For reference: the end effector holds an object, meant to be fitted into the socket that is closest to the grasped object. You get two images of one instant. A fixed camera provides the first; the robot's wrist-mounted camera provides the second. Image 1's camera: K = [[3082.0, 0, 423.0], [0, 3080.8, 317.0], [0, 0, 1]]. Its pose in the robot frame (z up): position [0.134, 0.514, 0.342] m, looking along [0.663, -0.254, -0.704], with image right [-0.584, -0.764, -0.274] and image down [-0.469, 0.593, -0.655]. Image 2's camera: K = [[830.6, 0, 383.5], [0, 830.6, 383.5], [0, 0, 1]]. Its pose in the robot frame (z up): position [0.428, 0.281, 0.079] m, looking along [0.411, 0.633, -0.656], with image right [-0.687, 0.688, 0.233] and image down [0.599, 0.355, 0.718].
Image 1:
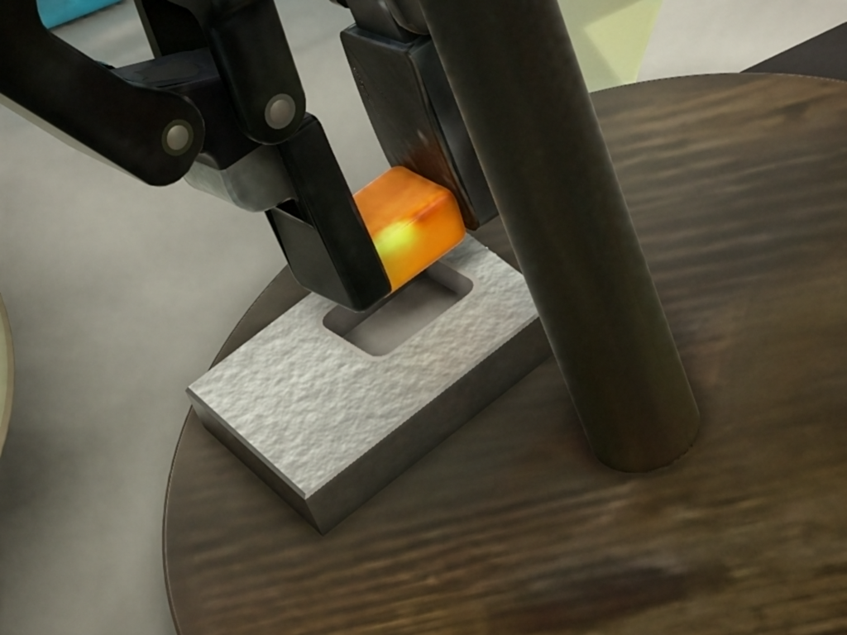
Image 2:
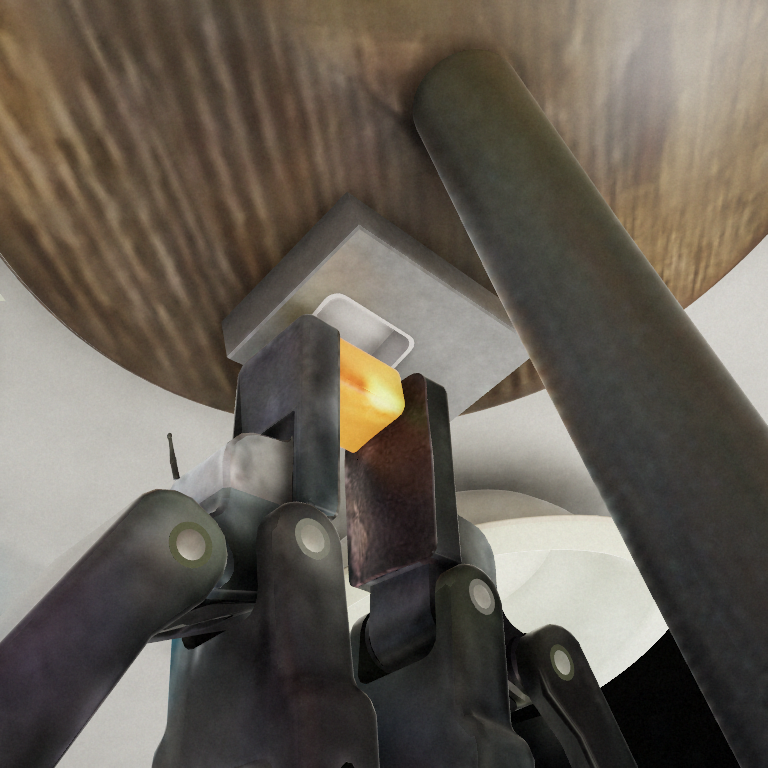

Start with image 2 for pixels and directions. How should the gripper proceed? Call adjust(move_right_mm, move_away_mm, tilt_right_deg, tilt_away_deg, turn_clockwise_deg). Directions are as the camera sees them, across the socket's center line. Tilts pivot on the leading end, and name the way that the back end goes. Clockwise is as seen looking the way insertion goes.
adjust(3.4, 2.5, 3, -2, 0)

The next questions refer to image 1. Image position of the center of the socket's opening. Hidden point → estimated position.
(397, 303)

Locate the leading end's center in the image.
(398, 258)

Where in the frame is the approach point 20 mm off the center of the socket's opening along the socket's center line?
(364, 226)

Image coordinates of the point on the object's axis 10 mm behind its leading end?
(380, 217)

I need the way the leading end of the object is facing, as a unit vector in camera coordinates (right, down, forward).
[0.30, 0.69, 0.66]

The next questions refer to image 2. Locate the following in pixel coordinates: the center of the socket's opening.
(350, 347)

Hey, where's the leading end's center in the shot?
(339, 370)

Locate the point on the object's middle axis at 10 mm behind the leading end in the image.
(347, 410)

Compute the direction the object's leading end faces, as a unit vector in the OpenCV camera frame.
[-0.19, -0.75, 0.63]

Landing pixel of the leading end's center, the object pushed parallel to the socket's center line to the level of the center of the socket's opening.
(331, 344)

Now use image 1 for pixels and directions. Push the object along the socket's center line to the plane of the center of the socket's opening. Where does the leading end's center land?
(410, 286)
